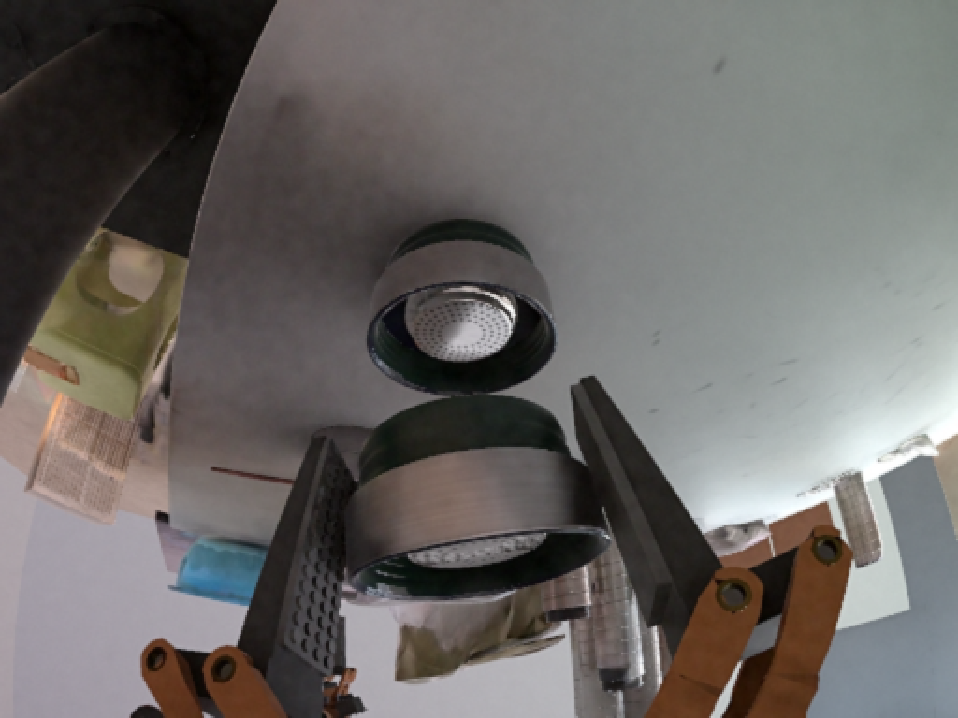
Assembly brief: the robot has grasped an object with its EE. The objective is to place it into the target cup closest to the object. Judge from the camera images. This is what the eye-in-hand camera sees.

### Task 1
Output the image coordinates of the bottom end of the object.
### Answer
[462, 453]
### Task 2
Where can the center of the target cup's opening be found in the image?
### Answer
[462, 349]
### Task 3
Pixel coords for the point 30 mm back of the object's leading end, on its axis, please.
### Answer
[477, 550]
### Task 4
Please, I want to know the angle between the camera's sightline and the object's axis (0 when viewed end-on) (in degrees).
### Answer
62°
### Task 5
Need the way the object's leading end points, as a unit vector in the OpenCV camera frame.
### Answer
[-0.16, -0.75, 0.64]
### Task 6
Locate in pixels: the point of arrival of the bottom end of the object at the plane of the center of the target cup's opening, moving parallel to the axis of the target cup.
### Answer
[459, 339]
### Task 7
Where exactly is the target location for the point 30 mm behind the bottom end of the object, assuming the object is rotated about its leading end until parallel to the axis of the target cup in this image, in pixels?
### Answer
[465, 553]
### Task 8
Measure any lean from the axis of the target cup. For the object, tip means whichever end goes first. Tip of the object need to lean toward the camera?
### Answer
Yes
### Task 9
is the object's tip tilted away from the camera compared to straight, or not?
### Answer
yes
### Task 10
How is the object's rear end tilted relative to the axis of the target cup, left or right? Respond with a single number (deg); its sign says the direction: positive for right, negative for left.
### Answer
6
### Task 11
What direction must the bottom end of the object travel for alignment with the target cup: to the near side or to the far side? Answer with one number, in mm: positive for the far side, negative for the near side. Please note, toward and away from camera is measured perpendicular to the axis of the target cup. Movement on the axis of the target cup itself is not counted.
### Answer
6
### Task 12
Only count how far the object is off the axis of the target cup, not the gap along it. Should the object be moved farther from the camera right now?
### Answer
Yes
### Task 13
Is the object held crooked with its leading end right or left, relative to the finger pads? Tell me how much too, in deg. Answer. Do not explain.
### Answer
0°
